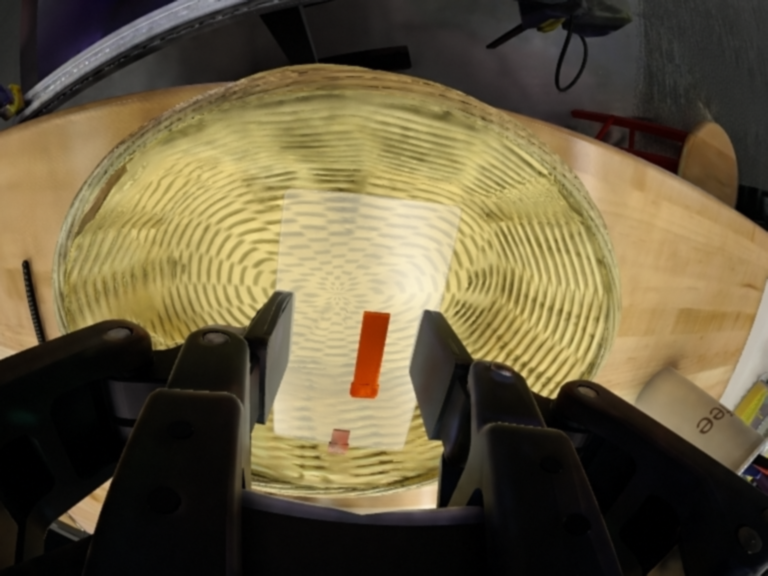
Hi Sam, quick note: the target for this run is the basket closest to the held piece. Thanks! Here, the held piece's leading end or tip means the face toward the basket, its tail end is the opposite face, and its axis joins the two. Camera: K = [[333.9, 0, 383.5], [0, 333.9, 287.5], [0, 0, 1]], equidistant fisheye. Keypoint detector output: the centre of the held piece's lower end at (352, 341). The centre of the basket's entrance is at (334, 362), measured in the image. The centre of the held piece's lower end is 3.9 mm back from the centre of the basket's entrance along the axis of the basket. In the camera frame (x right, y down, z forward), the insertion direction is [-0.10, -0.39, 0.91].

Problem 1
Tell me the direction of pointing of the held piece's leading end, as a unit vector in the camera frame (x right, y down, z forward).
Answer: [-0.11, -0.31, 0.94]

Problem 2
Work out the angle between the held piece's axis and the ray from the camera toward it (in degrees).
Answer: 27°

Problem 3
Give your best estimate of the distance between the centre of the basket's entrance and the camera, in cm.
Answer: 11.3 cm

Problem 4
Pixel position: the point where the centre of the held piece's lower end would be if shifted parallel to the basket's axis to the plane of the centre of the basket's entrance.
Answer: (352, 334)

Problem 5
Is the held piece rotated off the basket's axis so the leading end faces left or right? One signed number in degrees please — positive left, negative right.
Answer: 0

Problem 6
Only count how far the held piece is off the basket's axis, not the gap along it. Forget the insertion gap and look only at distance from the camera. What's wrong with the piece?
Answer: Too close to the camera.

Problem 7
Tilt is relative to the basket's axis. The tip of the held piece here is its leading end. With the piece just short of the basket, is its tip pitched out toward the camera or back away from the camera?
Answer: Back away from the camera

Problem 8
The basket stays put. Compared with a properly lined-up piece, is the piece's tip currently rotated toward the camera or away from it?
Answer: The tip is rotated 5° away from the camera.
